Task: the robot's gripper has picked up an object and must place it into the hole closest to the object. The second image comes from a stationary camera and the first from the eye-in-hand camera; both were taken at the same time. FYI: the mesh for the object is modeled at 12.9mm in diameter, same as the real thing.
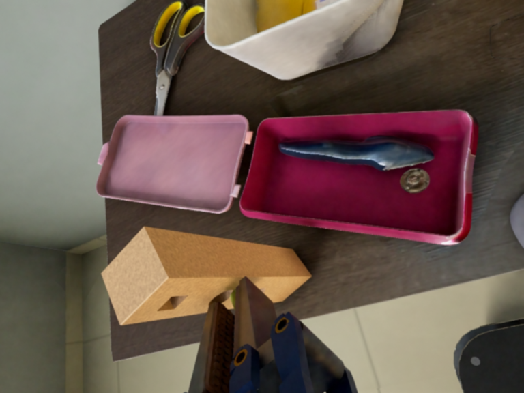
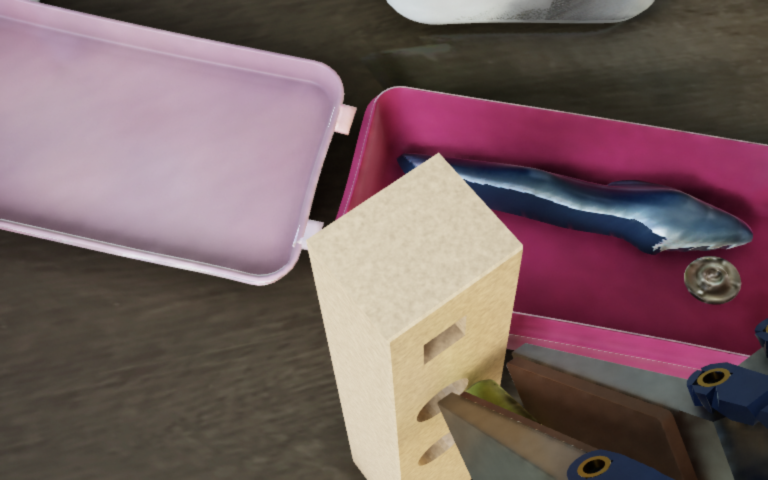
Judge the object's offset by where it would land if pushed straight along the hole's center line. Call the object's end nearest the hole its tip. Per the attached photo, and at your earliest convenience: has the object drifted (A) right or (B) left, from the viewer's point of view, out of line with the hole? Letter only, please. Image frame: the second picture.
A
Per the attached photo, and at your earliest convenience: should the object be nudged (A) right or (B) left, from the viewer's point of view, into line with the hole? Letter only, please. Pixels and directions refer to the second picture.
B
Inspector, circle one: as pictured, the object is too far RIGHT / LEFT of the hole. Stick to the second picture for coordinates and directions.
Right
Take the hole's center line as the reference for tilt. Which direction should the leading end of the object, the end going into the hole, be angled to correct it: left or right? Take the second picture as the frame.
right
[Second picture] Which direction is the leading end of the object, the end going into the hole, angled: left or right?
left
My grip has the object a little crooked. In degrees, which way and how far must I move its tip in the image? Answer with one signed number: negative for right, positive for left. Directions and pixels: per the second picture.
-5°
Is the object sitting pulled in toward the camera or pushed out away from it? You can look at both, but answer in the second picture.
Pushed out away from the camera, 8.9 mm.
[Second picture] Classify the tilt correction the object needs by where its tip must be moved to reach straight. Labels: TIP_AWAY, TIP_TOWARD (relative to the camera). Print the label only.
TIP_TOWARD
